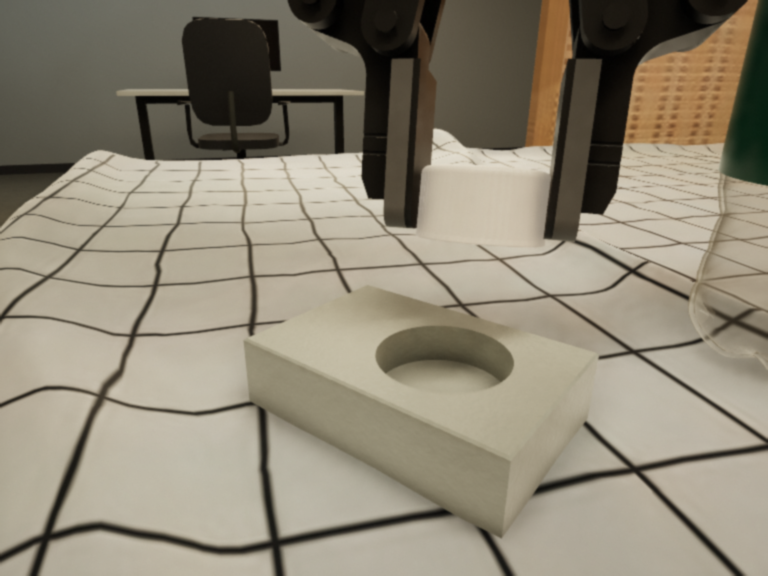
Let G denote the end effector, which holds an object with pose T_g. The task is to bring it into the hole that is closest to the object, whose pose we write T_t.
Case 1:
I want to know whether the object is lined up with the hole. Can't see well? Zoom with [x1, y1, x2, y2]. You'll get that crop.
[250, 50, 640, 440]
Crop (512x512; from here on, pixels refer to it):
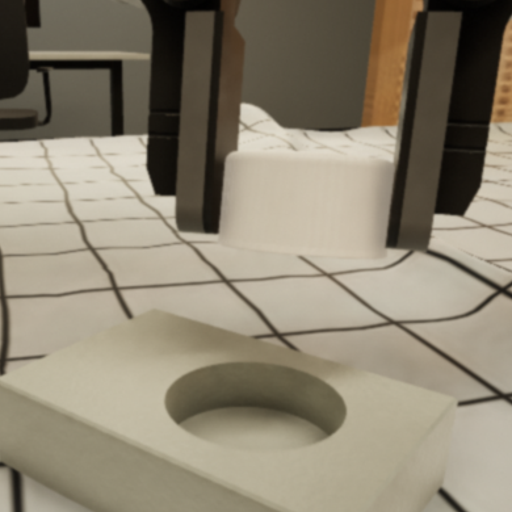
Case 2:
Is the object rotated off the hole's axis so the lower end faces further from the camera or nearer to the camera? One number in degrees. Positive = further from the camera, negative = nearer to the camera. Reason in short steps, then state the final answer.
Lower end at (300, 249)
10 mm back along its center line: (305, 196)
If it were straight, that would be at (304, 197)
The difference has a component of 2.4 px further from the camera
At about 1.14 px/mm, that's 2.4 / 1.14 = 2.1 mm
Its rear end leans asin(2.1 / 10) = 12° that way, so its lower end points nearer to the camera
Answer: -12
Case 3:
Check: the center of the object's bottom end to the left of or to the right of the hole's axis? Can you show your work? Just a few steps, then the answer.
Lower end at (300, 249), hole at (254, 401)
Gap along the axis ≈ 23.6 mm
Pushed straight in, it lands at (291, 363)
Its miss has a component of 34.7 px to the right
Scale that way ≈ 5.32 px/mm
Offset = 34.7 / 5.32 = 6.5 mm
Answer: Right
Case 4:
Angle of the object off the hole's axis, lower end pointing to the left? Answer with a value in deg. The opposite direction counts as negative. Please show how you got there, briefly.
Lower end at (300, 249)
10 mm back along its center line: (305, 196)
If it were straight, that would be at (304, 197)
The difference has a component of 1.5 px to the right
At about 5.52 px/mm, that's 1.5 / 5.52 = 0.3 mm
Its rear end leans asin(0.3 / 10) = 2° that way, so its lower end points to the left
Answer: +2
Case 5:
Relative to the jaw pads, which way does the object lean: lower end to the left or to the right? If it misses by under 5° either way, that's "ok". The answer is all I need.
ok
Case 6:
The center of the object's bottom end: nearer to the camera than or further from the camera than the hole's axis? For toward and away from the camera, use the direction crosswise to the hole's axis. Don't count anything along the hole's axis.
Further
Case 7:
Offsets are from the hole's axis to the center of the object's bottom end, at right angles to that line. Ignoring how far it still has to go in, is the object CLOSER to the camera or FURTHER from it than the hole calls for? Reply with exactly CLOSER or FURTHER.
FURTHER
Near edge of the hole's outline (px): (248, 450)
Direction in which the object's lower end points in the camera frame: [-0.07, 0.98, 0.17]
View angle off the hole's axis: 61°
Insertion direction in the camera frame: [-0.01, 0.93, 0.37]
